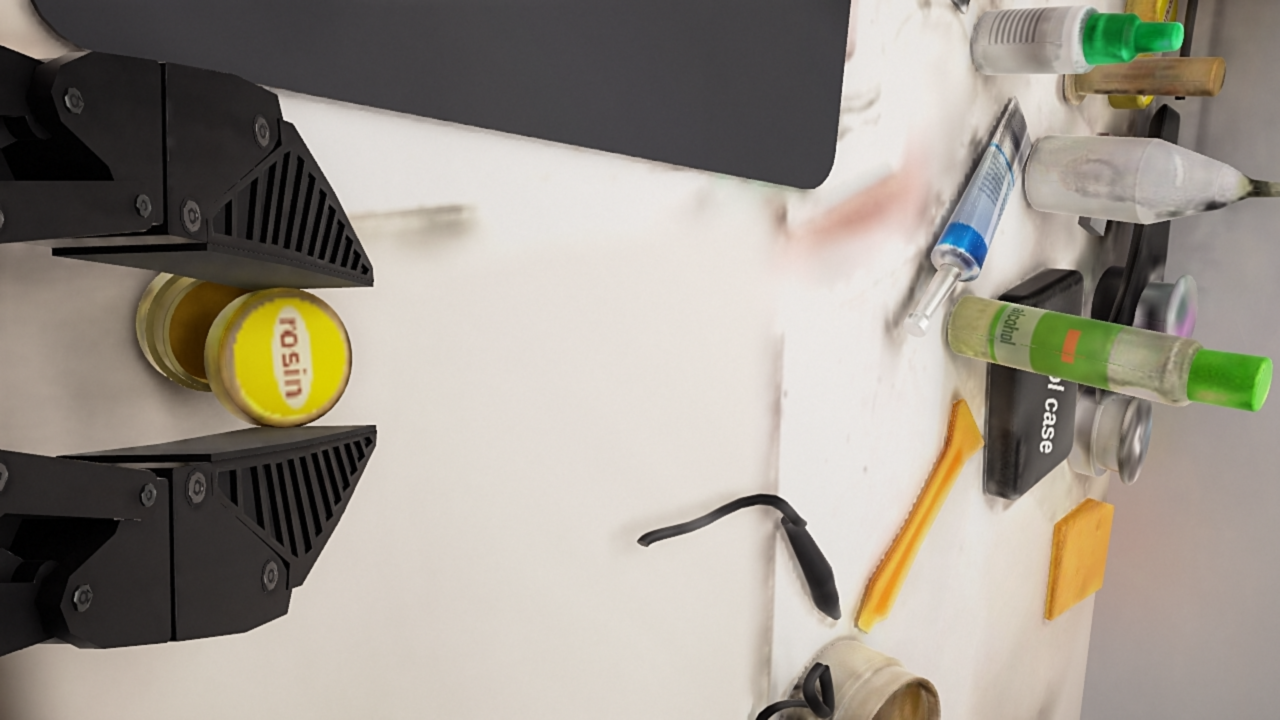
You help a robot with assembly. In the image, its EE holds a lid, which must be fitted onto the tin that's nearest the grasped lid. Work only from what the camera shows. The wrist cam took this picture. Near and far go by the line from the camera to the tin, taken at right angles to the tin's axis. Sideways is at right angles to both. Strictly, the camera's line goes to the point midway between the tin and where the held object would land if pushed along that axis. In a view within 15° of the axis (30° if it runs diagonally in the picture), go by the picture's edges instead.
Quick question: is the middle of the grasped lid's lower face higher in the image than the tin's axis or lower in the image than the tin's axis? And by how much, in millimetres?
Lower, 1 mm

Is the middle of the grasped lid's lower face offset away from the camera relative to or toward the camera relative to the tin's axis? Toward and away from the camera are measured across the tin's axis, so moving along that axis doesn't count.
Away

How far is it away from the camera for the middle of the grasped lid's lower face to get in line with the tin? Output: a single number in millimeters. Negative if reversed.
-7

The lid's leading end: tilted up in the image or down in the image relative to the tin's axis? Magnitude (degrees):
Down, 13 degrees

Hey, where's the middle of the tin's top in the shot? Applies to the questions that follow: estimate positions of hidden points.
(227, 331)

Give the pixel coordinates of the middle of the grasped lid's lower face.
(273, 358)

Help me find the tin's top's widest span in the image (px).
126 px

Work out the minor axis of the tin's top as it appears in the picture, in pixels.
117 px

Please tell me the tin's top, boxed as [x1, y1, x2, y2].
[162, 270, 287, 391]

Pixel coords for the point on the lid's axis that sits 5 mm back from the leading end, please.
(284, 357)

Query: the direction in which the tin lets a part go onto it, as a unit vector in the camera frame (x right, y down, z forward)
[-0.67, -0.19, 0.71]

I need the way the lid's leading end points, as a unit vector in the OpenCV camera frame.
[-0.73, 0.02, 0.68]

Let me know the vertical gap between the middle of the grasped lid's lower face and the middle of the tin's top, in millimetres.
11 mm

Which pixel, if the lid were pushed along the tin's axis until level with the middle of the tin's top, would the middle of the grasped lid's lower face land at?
(254, 349)

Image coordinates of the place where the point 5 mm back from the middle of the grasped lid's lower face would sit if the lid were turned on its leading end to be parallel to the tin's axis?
(283, 362)
